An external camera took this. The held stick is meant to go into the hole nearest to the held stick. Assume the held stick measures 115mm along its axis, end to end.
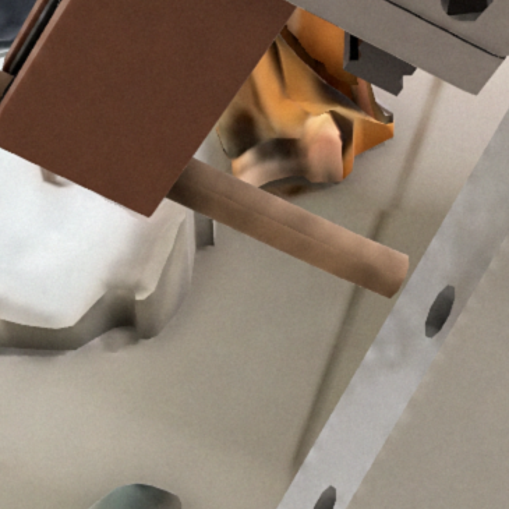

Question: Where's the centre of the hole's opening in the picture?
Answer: (439, 311)

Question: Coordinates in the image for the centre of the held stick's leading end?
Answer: (397, 277)

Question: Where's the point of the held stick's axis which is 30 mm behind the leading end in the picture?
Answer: (224, 200)

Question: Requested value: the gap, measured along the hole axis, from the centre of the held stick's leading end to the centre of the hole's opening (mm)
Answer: 9.1 mm

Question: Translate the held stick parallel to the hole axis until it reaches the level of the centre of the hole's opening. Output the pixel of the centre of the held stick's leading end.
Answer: (448, 299)

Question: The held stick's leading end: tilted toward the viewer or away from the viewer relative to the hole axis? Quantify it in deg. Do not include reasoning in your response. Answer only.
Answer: Toward, 1°

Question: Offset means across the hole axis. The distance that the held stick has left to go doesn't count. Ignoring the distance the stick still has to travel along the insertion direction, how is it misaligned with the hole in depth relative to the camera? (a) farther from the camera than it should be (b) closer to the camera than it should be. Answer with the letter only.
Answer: b

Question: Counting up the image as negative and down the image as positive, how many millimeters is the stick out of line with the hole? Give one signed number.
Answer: -2.1 mm

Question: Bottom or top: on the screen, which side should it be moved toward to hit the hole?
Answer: bottom
